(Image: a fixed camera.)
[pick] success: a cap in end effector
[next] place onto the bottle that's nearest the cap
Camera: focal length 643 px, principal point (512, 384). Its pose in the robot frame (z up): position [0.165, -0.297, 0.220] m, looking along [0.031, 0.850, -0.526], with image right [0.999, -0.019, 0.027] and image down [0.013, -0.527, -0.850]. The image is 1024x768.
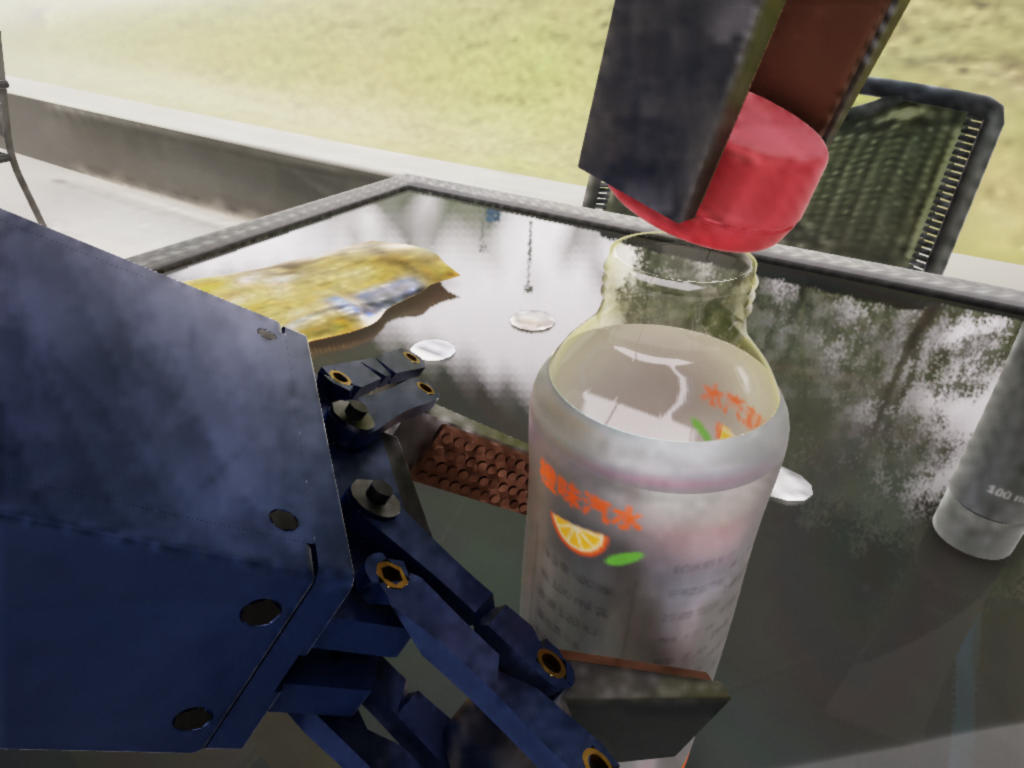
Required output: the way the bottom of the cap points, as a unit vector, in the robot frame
[-0.22, 0.21, -0.95]

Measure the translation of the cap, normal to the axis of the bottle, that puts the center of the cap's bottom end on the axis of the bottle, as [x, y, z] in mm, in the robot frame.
[0.2, -0.2, 0.0]

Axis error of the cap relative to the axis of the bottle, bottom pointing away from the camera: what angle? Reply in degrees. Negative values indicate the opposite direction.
8

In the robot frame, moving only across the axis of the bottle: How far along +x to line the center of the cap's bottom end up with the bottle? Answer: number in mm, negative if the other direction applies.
0.2

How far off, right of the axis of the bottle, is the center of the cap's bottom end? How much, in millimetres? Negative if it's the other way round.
-0.3

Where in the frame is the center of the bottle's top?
(682, 254)

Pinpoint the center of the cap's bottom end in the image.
(690, 200)

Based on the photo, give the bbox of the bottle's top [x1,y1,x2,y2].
[609, 231, 757, 283]

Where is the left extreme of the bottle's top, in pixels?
(609, 246)

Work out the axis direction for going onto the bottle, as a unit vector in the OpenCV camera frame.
[-0.03, 0.85, 0.53]

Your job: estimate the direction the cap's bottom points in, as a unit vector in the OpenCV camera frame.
[-0.25, 0.70, 0.67]

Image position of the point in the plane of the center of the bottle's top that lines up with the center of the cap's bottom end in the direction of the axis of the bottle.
(680, 254)

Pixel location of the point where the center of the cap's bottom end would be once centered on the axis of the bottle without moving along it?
(691, 201)
